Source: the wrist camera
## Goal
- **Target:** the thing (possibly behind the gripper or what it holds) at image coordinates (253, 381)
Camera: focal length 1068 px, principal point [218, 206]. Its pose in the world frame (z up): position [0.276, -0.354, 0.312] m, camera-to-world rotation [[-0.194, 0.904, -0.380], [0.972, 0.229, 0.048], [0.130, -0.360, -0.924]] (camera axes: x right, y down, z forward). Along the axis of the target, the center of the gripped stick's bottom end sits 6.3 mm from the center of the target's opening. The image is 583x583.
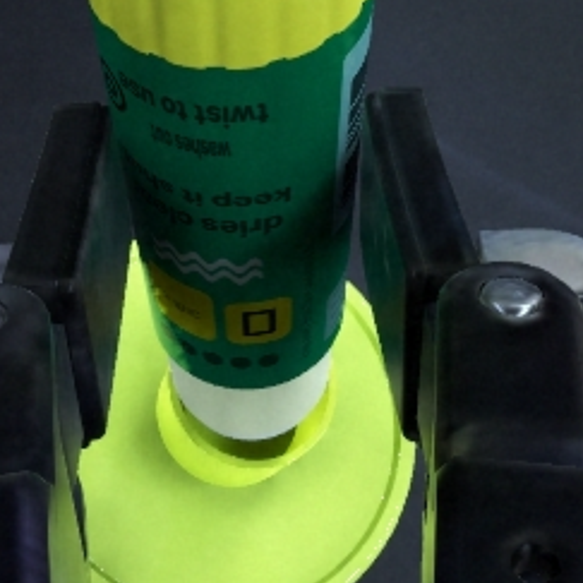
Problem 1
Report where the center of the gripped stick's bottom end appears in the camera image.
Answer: [250, 374]

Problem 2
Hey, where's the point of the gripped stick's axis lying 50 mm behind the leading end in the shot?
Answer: [242, 208]

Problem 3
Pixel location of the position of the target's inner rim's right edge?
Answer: [330, 384]

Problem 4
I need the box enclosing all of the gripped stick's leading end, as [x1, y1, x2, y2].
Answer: [179, 312, 322, 441]

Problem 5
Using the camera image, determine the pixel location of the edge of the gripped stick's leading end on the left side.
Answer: [179, 378]

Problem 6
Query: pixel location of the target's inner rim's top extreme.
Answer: [252, 306]

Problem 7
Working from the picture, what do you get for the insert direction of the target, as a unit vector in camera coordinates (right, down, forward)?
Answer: [-0.13, 0.36, 0.92]

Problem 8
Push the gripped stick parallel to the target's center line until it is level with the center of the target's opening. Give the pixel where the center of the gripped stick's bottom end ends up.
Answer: [245, 382]

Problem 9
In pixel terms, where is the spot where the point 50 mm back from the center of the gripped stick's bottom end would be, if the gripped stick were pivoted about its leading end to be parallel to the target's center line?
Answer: [311, 292]

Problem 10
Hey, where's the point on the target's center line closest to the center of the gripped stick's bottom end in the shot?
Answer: [259, 374]

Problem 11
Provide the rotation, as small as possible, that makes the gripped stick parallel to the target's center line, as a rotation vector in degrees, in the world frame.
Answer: [-13, 12, 0]

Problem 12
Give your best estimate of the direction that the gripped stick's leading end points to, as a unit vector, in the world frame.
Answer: [0.20, 0.22, -0.95]

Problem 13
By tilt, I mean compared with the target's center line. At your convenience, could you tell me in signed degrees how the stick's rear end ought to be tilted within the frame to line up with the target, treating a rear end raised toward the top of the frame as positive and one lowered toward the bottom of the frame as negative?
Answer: -14°

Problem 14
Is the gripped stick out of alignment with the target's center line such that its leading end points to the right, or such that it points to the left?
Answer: Right

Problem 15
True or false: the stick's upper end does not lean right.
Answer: true

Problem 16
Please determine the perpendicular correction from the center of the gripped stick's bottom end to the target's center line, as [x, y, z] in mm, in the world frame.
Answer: [-0.4, 1.5, 0.0]
